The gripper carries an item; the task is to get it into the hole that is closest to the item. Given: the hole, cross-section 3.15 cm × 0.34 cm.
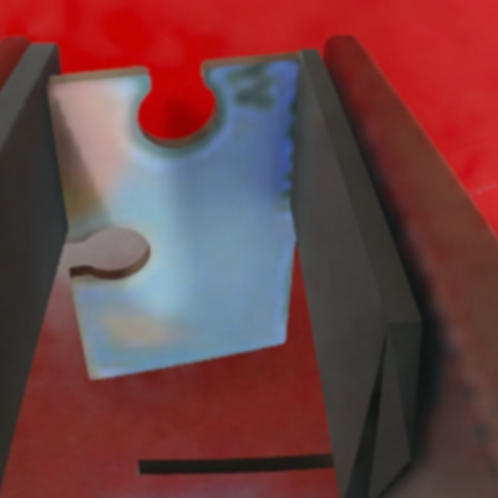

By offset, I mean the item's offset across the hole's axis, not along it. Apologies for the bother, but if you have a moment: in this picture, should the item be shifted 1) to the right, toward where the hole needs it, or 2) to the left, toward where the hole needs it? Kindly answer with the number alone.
1
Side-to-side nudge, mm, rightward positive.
7.8 mm
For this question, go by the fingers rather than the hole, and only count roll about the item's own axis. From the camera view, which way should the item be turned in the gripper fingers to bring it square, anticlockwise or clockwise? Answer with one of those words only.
clockwise
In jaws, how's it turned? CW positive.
-13°
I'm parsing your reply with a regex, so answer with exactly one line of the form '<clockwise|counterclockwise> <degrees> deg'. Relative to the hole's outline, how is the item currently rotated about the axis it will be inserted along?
counterclockwise 11 deg
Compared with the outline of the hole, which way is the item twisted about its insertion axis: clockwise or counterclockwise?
It's twisted counterclockwise.
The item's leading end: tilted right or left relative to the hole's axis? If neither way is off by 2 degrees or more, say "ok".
ok
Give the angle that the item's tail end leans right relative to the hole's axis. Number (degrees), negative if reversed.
+1
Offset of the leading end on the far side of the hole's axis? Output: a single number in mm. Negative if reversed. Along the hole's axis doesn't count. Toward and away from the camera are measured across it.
+5.2
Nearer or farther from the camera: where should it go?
nearer
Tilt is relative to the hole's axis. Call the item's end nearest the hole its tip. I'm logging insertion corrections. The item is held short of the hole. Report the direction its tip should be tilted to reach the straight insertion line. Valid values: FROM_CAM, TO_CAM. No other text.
TO_CAM
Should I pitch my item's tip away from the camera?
No.
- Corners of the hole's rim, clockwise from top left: [137, 459], [334, 452], [337, 467], [136, 474]
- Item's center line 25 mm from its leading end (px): [184, 242]
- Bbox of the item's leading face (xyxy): [88, 340, 280, 380]
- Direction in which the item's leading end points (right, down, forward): [-0.01, 0.83, 0.55]
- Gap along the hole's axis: 17.4 mm
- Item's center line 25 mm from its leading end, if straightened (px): [181, 211]
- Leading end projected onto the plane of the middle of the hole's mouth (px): [188, 444]
